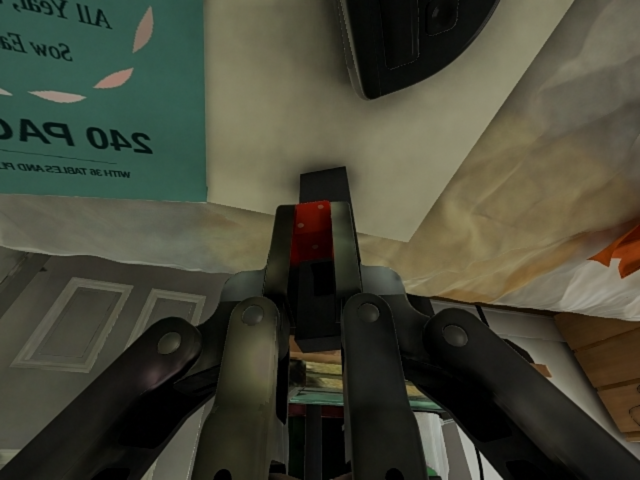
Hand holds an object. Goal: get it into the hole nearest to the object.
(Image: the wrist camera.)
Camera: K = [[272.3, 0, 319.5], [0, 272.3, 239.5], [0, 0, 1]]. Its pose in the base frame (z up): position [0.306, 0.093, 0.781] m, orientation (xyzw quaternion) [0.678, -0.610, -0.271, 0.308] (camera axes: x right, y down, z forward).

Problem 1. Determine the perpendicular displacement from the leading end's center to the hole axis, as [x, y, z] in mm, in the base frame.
[0.8, -2.6, 1.4]
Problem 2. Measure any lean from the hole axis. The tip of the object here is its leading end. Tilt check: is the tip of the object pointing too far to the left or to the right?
left
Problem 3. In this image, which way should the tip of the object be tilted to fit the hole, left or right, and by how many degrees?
Right, 8 degrees
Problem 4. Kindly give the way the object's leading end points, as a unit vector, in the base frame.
[-0.99, -0.15, 0.01]
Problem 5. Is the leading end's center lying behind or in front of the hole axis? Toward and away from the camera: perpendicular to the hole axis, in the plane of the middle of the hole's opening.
Behind
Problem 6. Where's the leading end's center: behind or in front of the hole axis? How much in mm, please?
Behind, 1.9 mm
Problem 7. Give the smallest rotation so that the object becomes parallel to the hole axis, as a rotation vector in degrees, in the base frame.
[0, 0, 9]
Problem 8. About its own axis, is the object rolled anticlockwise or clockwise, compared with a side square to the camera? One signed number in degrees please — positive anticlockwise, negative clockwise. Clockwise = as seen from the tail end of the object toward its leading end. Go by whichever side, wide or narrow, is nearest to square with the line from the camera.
4
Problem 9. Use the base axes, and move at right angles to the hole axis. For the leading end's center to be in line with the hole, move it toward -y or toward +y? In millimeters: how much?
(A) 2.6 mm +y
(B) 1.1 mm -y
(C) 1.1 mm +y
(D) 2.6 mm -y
D
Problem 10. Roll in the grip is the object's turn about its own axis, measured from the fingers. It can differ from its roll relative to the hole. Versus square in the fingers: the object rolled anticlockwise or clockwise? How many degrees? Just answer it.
Anticlockwise, 8°
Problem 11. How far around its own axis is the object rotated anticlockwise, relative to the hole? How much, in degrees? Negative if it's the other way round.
7
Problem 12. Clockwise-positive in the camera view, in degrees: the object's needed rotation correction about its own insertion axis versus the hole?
7°
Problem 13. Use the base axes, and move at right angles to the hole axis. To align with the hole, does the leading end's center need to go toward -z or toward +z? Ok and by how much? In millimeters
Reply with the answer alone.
+z, 1.4 mm
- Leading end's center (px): (313, 244)
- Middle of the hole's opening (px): (328, 277)
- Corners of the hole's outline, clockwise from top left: (309, 263), (346, 258), (350, 291), (309, 296)
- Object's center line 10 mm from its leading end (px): (311, 227)
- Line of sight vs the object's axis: 41°
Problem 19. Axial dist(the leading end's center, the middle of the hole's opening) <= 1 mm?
No
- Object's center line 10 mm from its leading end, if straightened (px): (308, 228)
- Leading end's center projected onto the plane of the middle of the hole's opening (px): (323, 275)
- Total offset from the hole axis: 3.0 mm
